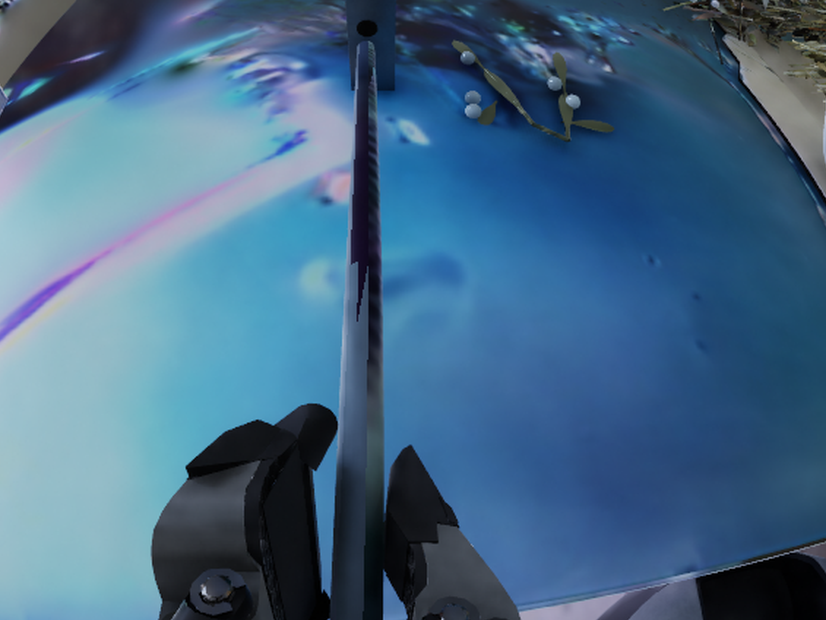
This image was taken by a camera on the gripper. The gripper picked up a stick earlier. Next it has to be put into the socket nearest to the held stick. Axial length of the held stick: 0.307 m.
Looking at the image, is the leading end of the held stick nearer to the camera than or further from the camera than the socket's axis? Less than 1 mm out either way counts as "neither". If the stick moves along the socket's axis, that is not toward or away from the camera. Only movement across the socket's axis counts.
further

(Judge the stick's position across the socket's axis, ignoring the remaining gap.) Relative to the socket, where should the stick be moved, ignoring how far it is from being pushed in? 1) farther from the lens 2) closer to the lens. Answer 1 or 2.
2

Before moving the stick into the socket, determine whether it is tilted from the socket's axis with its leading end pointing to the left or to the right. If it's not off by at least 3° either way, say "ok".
ok

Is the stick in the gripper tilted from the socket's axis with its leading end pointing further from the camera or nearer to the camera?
further
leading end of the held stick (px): (365, 48)
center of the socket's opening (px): (367, 28)
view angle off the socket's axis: 27°
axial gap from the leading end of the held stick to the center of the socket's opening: 14 mm
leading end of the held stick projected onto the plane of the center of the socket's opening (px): (366, 38)
